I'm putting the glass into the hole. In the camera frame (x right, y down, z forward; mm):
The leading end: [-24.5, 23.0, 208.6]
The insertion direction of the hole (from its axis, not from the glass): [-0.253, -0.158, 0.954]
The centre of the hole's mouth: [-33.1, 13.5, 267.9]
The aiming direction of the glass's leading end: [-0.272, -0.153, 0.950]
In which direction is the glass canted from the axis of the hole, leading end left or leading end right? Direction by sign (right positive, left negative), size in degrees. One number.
-1

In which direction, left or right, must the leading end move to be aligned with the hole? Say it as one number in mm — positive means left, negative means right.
-6.9

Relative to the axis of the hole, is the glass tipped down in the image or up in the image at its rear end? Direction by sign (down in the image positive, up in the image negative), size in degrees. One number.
0
